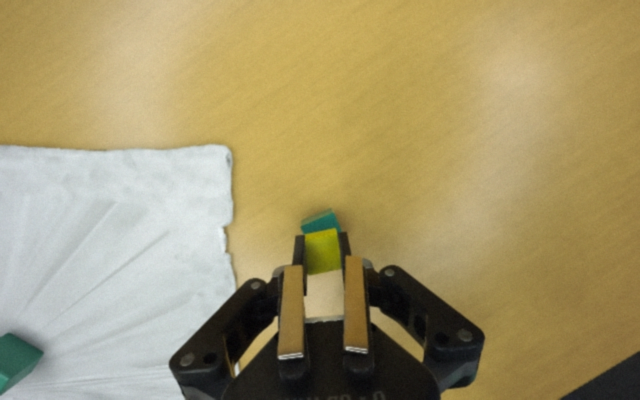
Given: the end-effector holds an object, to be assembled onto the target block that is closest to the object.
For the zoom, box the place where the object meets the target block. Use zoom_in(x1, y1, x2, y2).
zoom_in(270, 180, 380, 290)
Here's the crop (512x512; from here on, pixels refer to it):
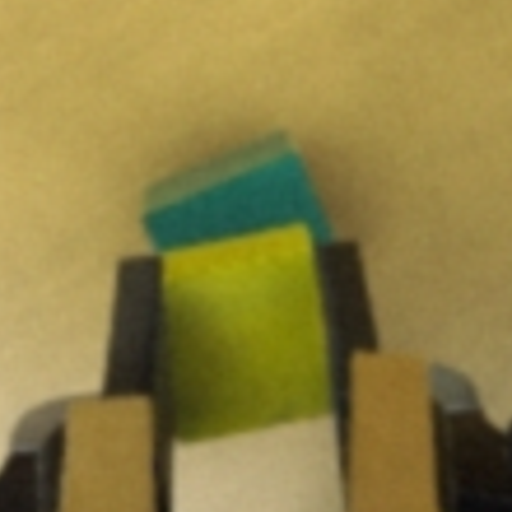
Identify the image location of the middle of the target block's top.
x=249, y=256
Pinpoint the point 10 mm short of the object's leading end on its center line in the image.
x=244, y=337
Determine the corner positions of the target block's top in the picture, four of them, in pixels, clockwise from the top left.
x=138, y=217, x=297, y=150, x=358, y=295, x=202, y=361
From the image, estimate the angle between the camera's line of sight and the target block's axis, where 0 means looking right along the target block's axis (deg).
14 degrees
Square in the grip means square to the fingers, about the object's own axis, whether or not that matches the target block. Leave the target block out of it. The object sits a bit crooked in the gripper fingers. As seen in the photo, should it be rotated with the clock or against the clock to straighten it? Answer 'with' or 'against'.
with
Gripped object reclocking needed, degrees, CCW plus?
-6°
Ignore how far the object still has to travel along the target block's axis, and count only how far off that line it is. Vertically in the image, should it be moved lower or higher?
Higher
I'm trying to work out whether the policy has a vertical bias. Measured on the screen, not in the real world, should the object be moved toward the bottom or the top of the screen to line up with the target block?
Top
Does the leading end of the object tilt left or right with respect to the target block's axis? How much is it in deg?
right, 2 degrees
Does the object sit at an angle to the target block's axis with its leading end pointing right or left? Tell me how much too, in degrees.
right, 2 degrees
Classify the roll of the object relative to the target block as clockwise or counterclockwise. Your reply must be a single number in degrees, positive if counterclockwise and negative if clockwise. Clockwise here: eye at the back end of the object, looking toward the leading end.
-11
